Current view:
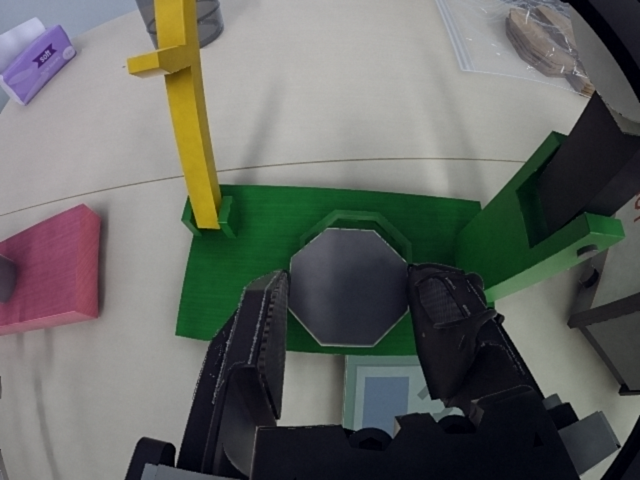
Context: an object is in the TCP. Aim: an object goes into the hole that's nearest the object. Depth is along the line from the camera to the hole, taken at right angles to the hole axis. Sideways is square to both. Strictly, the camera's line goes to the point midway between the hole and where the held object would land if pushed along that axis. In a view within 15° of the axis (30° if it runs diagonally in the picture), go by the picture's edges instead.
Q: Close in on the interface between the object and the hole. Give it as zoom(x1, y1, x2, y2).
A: zoom(100, 130, 440, 470)
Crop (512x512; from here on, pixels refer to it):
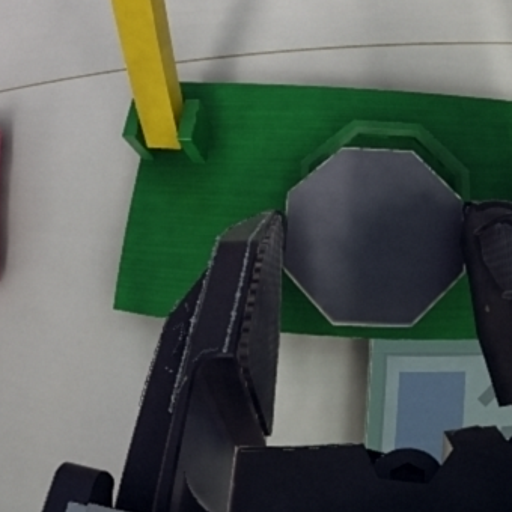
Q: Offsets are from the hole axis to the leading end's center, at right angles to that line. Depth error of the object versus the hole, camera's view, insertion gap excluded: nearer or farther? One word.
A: nearer
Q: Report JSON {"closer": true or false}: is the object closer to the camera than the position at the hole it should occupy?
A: {"closer": true}
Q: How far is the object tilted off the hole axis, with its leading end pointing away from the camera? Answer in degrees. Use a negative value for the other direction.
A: 0
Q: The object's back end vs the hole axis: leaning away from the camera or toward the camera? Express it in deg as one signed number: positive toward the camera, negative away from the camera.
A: 0
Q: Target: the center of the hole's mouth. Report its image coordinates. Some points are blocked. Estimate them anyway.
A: (385, 199)
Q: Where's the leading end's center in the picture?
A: (371, 242)
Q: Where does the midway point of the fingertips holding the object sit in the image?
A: (373, 214)
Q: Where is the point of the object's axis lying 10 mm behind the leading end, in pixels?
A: (375, 233)
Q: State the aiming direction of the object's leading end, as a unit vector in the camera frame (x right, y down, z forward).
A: [0.00, 0.38, 0.93]
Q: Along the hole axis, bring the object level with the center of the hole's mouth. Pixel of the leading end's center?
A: (367, 252)
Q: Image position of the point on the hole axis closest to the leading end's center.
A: (391, 184)
